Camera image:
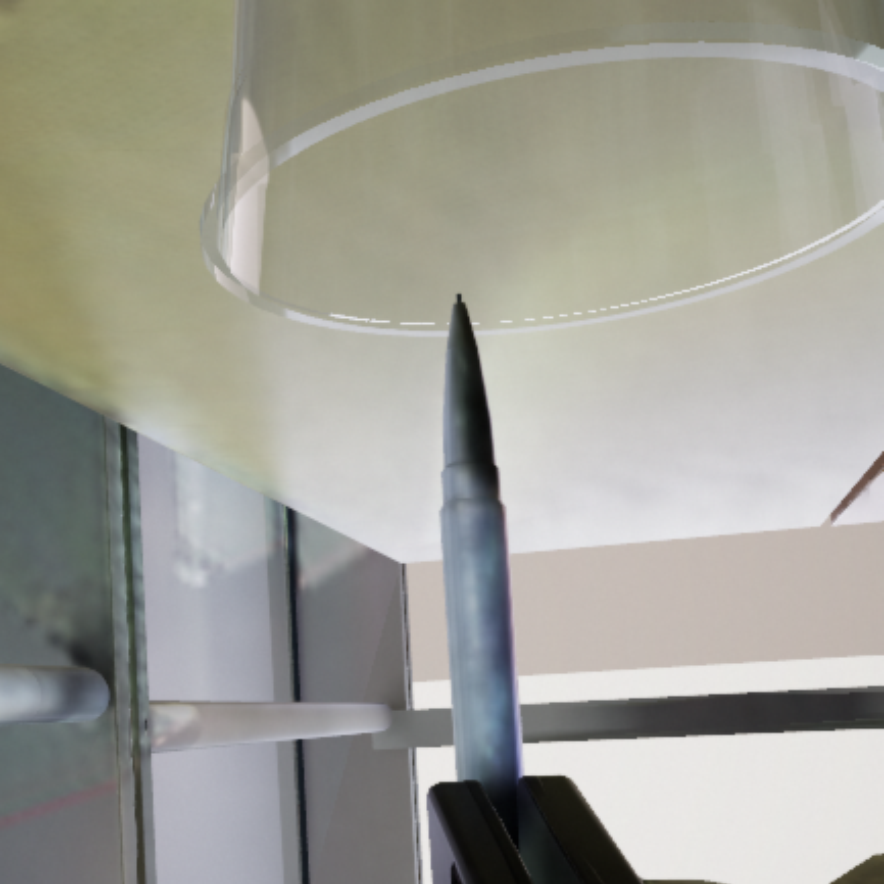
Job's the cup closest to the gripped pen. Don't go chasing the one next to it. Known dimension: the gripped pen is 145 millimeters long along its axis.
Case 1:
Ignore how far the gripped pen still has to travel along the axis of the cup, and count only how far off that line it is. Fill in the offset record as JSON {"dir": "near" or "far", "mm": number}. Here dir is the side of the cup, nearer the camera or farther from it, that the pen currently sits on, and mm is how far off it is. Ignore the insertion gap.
{"dir": "far", "mm": 8.9}

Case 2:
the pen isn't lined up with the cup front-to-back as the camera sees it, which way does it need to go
forward, toward the camera

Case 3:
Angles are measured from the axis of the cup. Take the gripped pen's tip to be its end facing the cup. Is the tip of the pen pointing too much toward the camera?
No

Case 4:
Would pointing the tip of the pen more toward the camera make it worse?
No

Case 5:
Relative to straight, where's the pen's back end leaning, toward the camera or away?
It's leaning toward the camera.

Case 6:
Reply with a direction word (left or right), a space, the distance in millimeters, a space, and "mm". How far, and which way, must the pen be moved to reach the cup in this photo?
right 12.4 mm

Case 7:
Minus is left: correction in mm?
12.4 mm
